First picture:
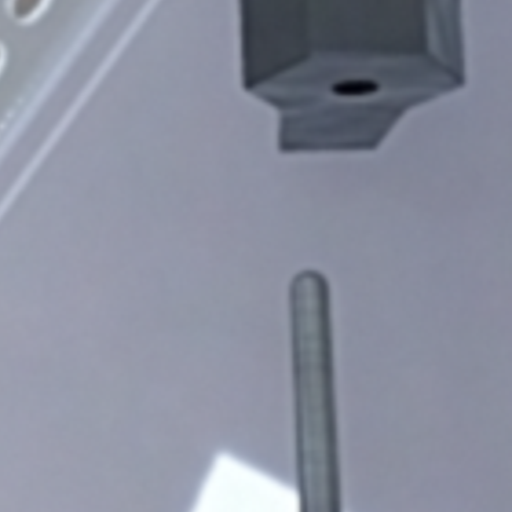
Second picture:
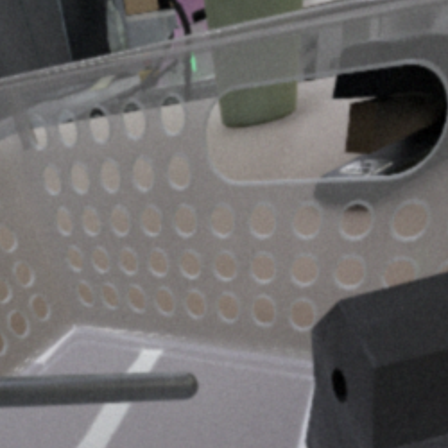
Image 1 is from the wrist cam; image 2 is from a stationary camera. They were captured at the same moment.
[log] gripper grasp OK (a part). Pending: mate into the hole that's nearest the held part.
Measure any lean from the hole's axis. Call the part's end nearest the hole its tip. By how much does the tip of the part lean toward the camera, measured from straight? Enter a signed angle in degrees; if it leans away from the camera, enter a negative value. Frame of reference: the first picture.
-17°
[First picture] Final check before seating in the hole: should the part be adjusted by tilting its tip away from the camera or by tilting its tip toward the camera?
It should be adjusted by tilting its tip 17° toward the camera.
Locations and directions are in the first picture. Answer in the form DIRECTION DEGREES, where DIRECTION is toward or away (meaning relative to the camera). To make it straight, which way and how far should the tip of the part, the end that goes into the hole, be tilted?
toward 17
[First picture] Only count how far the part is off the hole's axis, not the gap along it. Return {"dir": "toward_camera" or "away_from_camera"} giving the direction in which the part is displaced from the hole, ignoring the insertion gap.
{"dir": "toward_camera"}
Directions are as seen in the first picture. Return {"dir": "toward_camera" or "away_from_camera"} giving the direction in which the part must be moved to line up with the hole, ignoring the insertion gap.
{"dir": "away_from_camera"}
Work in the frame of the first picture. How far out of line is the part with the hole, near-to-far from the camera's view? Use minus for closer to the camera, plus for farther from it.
-1.9 mm
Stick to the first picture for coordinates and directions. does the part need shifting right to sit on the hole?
yes
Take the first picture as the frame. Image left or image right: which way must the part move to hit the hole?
Image right
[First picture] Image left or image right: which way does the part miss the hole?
Image left
